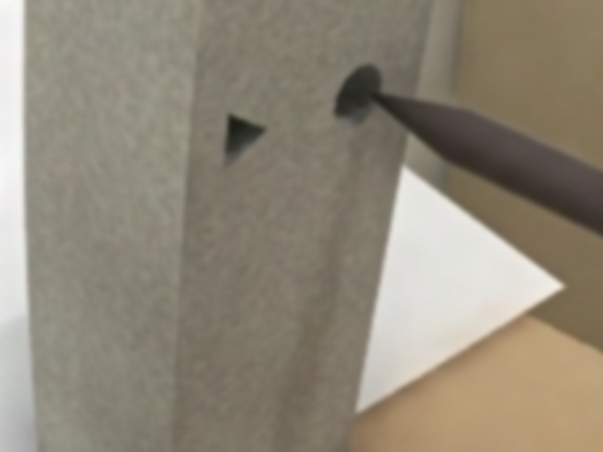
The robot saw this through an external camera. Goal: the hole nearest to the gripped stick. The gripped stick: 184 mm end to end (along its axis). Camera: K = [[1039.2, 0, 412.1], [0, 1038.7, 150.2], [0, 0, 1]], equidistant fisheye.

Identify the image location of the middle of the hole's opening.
[358, 96]
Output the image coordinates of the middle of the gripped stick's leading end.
[370, 94]
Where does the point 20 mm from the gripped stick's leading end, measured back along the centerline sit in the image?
[493, 151]
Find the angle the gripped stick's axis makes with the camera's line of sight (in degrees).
65
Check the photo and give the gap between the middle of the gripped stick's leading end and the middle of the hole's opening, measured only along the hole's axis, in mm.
0.2
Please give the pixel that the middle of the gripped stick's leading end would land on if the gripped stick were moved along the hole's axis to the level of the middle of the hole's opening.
[369, 93]
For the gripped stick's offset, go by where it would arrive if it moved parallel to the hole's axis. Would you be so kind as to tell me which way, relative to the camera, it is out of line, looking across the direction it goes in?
Away from the camera
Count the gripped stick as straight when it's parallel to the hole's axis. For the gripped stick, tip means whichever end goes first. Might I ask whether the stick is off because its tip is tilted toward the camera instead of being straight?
Yes
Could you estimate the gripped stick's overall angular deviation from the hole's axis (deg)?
9
